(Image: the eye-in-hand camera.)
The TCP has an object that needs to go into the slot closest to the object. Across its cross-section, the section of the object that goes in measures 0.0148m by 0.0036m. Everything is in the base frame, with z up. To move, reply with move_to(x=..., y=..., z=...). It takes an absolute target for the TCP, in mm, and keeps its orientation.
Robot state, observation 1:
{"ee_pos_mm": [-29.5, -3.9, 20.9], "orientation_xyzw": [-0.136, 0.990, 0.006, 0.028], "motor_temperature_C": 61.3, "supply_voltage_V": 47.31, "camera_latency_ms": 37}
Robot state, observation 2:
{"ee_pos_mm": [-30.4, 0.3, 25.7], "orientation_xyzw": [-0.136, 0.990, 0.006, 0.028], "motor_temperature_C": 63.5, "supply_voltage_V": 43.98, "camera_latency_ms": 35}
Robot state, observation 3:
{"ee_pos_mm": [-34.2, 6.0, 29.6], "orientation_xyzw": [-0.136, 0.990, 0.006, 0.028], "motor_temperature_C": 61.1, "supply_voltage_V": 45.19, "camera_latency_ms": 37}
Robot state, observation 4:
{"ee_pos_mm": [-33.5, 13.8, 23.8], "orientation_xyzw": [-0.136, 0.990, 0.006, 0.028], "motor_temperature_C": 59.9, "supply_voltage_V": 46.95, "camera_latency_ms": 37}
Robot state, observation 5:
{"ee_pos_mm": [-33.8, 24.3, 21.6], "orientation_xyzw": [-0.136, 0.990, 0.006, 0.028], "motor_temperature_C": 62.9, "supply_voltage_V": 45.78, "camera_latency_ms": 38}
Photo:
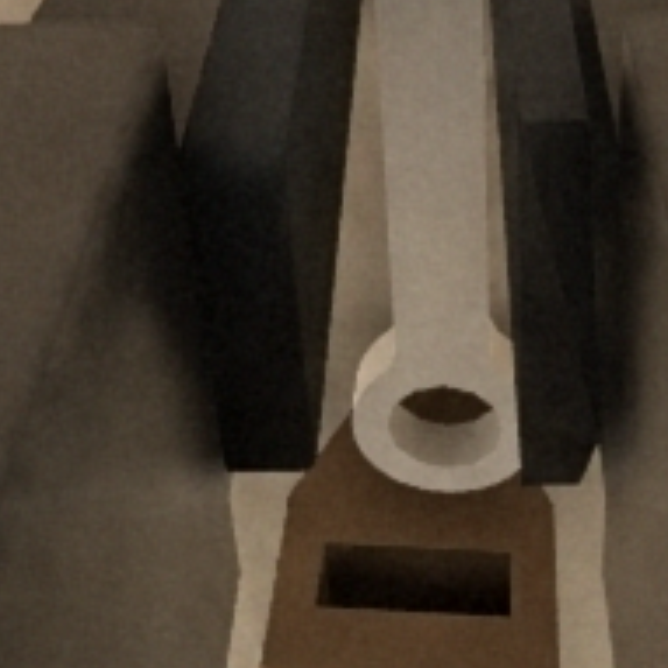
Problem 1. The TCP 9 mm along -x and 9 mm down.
move_to(x=-42.8, y=24.3, z=12.6)
